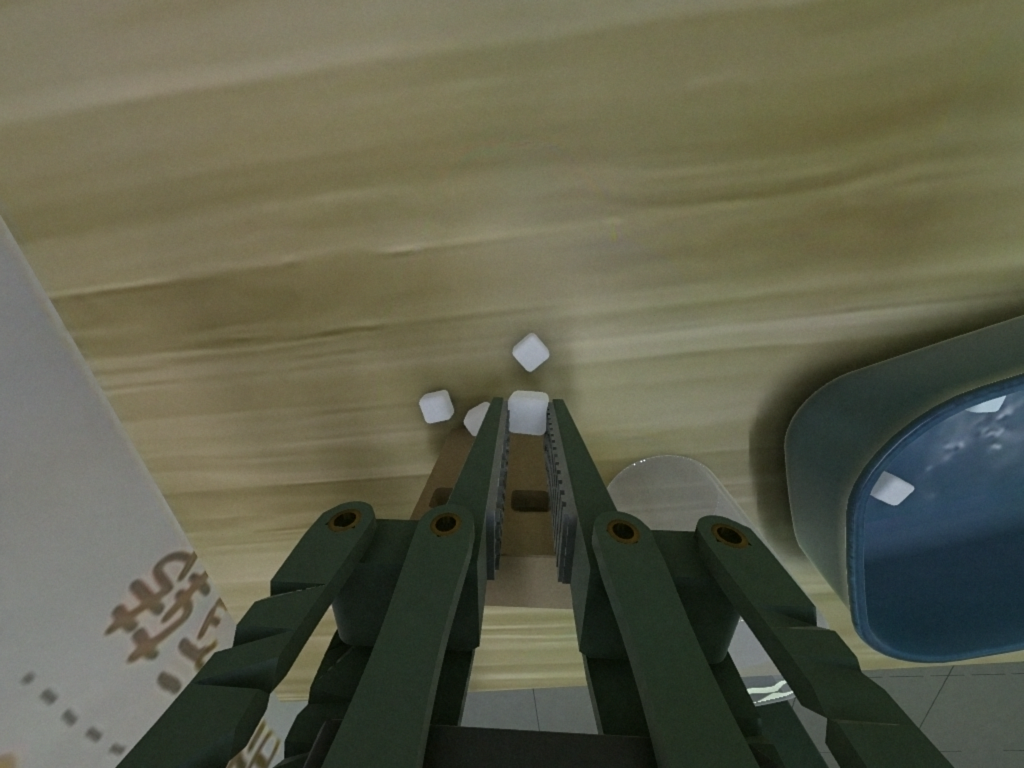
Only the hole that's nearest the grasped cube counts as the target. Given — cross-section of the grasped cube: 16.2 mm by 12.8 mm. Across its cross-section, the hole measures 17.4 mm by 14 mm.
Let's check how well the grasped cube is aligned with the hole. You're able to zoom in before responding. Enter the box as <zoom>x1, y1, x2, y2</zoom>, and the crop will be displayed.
<zoom>410, 340, 580, 510</zoom>
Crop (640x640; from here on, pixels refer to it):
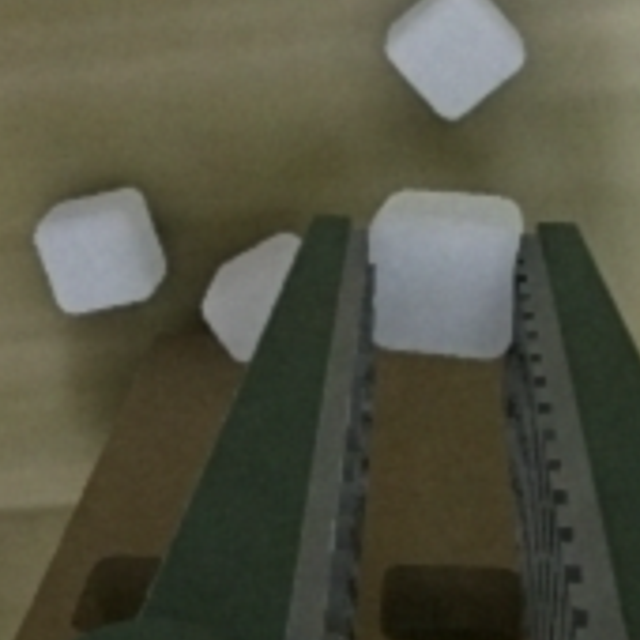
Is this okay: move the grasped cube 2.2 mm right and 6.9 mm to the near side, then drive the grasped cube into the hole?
No. Swing the grasped cube's tail end 3.8° to the near side, pivoting on its leading end. Twist it 9.3° counterclockwise, as seen from its tail end. Then make that move, and slide it straight in.
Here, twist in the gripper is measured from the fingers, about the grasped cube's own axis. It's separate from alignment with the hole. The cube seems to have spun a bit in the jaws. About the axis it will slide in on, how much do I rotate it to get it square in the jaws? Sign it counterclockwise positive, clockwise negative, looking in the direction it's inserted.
9.5°
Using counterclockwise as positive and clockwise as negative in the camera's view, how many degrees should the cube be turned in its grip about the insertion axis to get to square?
+9.5°
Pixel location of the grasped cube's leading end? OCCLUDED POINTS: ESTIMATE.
(443, 338)
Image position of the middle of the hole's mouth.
(453, 604)
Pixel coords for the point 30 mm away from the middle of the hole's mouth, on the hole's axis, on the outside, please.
(461, 382)
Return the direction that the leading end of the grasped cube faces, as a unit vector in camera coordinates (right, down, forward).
[-0.02, 0.96, 0.28]
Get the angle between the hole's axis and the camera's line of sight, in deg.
50.0°
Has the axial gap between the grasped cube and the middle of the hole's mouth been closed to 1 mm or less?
No
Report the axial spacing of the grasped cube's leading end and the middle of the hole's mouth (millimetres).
31.7 mm
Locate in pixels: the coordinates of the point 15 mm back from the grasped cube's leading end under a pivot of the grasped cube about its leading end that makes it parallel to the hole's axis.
(446, 217)
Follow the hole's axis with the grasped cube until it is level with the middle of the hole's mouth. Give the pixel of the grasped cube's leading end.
(436, 565)
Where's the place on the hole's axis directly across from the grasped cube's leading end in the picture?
(461, 369)
